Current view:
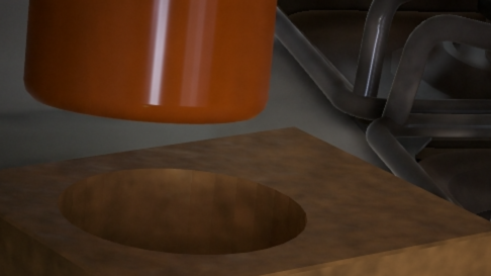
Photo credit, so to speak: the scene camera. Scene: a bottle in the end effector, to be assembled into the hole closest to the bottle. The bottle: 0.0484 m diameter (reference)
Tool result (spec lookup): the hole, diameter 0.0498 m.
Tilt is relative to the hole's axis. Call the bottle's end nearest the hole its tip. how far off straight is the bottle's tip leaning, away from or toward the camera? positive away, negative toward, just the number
-10°
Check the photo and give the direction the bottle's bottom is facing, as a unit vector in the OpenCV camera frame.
[-0.09, 0.98, 0.16]
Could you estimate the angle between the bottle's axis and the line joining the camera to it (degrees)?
82
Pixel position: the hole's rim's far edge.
(184, 169)
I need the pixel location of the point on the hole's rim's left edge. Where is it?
(57, 200)
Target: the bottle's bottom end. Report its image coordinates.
(144, 107)
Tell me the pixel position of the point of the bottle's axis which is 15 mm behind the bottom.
(150, 31)
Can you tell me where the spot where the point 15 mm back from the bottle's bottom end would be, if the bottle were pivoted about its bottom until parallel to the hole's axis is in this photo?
(150, 34)
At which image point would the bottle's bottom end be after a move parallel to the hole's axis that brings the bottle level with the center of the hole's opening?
(137, 209)
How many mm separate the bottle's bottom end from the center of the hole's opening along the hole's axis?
21 mm
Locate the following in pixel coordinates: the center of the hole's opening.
(182, 209)
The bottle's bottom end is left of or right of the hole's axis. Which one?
left
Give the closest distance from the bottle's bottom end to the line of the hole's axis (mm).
9
